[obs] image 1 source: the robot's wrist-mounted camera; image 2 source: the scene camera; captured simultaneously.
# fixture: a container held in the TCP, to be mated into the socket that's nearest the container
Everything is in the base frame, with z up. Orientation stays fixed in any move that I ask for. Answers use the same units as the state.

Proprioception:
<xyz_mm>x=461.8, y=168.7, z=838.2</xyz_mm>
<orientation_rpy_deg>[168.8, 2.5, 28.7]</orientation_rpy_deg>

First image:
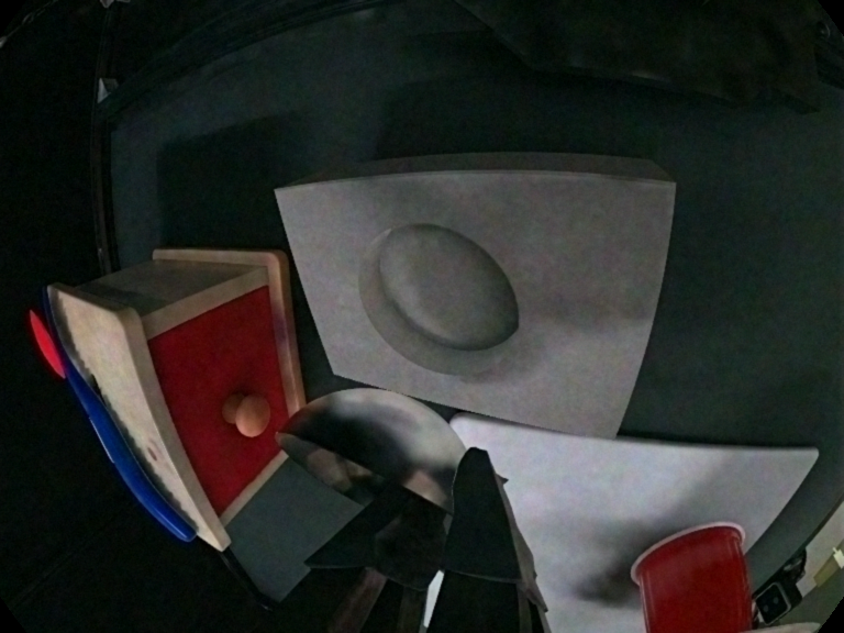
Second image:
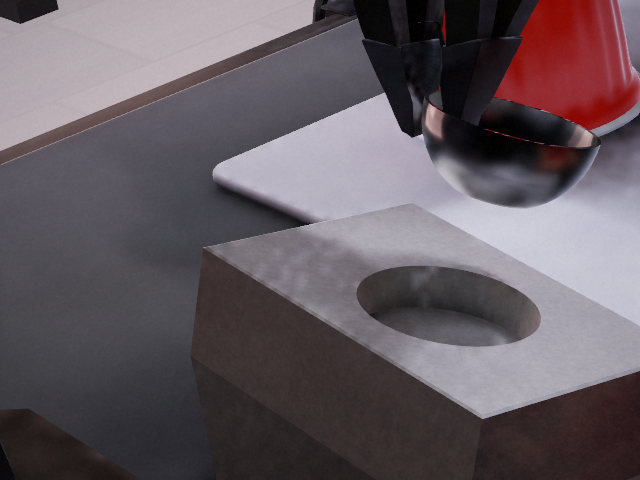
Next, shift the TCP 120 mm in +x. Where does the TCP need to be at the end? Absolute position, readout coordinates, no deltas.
x=581.8, y=168.7, z=838.2

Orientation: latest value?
[168.8, 2.5, 28.7]
